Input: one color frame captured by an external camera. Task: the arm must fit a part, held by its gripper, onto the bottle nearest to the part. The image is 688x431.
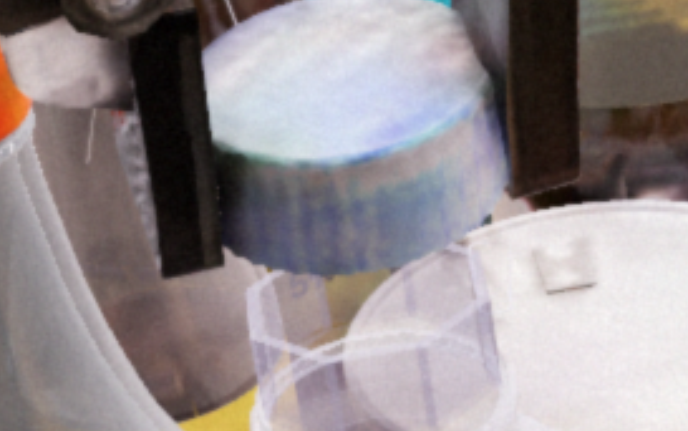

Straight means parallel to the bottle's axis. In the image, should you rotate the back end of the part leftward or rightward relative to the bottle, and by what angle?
Leftward, 2°
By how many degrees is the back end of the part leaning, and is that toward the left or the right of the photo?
2°, toward the right.
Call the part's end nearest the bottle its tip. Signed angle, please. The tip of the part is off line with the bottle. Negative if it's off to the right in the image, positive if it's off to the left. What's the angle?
2°
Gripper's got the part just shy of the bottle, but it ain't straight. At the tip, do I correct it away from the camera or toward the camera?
Toward
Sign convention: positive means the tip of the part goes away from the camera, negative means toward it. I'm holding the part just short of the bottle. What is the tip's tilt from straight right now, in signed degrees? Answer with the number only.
7
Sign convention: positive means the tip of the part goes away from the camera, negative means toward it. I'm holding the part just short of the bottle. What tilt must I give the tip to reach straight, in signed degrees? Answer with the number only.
-7
